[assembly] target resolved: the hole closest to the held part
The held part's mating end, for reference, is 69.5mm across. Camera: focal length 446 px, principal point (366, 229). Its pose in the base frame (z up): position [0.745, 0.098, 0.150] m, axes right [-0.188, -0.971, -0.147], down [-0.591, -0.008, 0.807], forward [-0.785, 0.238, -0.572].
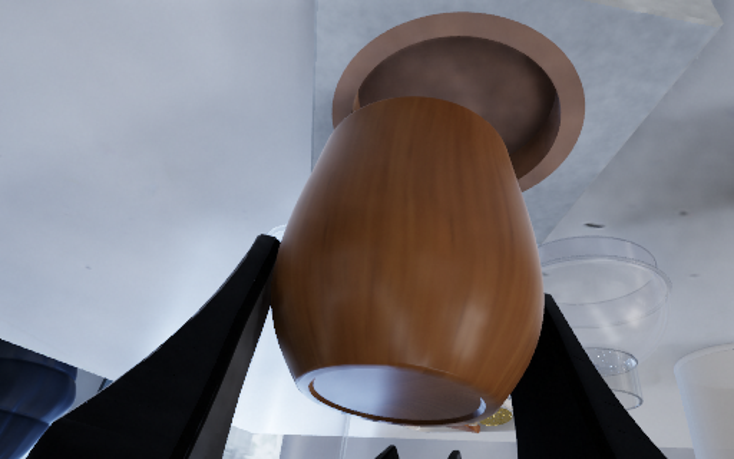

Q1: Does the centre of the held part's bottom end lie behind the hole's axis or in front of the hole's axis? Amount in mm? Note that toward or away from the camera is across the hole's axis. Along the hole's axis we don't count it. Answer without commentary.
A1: Behind, 6.7 mm

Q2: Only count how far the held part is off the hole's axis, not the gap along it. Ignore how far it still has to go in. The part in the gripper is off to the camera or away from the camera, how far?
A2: Away from the camera, 6.7 mm.

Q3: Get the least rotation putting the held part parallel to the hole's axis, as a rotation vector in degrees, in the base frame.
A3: [-2, -1, 0]

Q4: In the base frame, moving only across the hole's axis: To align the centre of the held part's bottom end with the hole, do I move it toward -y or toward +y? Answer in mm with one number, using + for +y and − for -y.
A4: -12.7

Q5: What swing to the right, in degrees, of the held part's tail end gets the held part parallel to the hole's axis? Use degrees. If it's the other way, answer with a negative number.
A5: -1.5

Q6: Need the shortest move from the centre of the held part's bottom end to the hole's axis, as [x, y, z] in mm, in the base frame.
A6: [5.1, -12.7, 0.0]

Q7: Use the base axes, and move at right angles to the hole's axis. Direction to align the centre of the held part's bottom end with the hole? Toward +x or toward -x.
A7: +x

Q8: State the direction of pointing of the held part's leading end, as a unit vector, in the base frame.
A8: [-0.01, 0.03, -1.00]

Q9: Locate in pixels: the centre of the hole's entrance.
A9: (451, 130)

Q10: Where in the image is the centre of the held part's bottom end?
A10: (414, 170)

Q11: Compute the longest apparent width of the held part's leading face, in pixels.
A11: 186 px

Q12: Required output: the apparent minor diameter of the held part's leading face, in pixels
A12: 131 px

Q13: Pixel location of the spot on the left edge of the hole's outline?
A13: (351, 124)

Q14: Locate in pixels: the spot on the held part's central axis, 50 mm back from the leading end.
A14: (403, 294)

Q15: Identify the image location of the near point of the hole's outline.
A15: (463, 36)

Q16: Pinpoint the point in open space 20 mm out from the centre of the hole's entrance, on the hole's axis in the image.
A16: (448, 171)

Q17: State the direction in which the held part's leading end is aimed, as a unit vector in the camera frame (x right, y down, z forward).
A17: [0.12, -0.80, 0.59]

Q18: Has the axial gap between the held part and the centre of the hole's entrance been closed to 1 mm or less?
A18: No

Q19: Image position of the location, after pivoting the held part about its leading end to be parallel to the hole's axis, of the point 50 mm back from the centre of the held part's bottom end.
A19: (399, 295)

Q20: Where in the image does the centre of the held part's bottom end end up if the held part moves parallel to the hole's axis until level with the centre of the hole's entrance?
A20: (417, 142)

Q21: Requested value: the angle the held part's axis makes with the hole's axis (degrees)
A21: 1.8°
